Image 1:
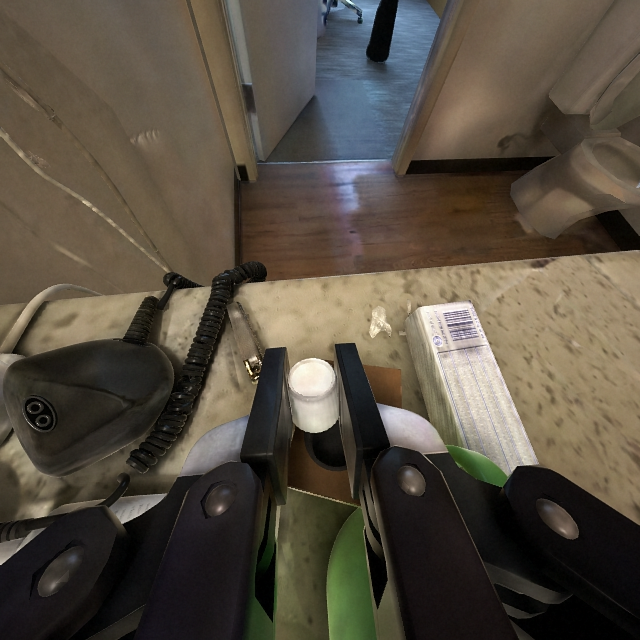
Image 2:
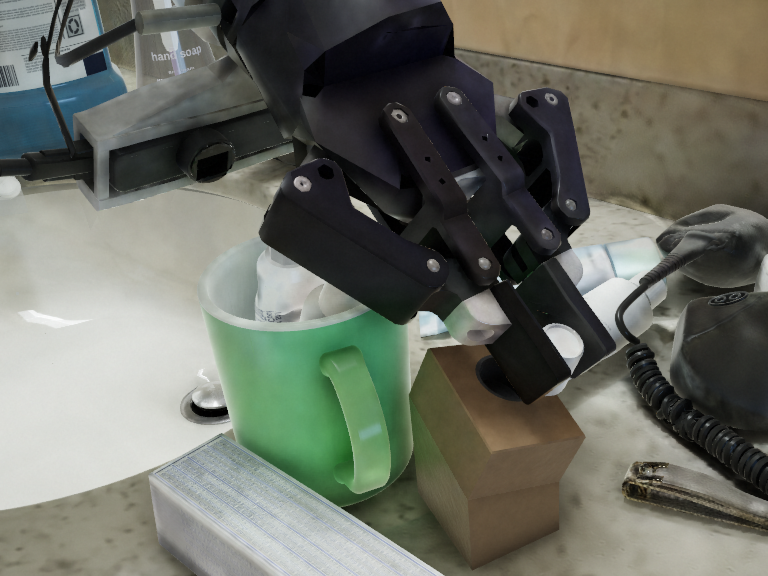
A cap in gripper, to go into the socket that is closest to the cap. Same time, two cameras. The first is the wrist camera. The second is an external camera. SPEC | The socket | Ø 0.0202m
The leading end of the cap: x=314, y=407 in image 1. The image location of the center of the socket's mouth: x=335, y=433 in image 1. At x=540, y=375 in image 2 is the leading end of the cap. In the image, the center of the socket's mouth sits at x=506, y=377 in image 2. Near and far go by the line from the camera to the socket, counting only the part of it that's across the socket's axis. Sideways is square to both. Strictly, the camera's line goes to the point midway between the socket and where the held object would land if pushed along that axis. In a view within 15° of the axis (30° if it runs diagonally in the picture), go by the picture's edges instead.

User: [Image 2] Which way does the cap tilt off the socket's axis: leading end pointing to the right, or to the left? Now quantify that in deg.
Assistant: left, 3°
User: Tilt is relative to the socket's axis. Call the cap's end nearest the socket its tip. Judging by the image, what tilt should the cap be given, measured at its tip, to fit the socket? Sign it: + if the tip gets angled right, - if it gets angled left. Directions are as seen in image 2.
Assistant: 3°
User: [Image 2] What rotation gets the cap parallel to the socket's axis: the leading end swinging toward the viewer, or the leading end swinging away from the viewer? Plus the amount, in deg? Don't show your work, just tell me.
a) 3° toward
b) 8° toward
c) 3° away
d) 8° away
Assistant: b
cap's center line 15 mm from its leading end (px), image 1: x=312, y=384
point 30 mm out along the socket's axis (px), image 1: x=327, y=402
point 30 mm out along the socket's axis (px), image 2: x=538, y=313
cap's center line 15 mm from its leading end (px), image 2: x=557, y=348
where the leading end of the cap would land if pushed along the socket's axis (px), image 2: x=534, y=386
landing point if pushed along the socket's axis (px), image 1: x=317, y=413
